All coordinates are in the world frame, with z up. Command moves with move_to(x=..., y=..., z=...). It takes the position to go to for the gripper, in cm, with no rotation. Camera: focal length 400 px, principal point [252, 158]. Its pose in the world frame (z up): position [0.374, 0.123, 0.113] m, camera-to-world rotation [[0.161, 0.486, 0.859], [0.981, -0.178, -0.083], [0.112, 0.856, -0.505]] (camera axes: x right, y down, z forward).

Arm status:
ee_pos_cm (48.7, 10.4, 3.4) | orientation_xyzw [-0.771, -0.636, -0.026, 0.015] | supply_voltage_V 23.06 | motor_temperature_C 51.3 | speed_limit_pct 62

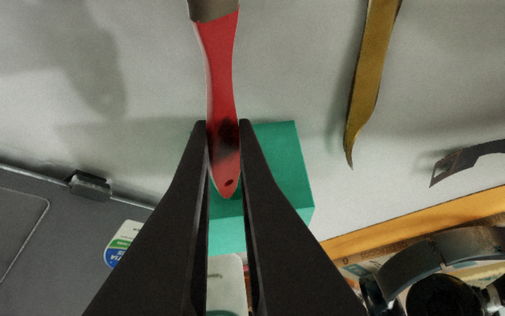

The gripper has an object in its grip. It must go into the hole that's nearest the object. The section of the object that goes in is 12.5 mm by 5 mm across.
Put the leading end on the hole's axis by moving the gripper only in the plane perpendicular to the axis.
move_to(x=48.8, y=11.1, z=3.3)
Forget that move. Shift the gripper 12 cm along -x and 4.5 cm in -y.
move_to(x=36.7, y=5.9, z=3.4)
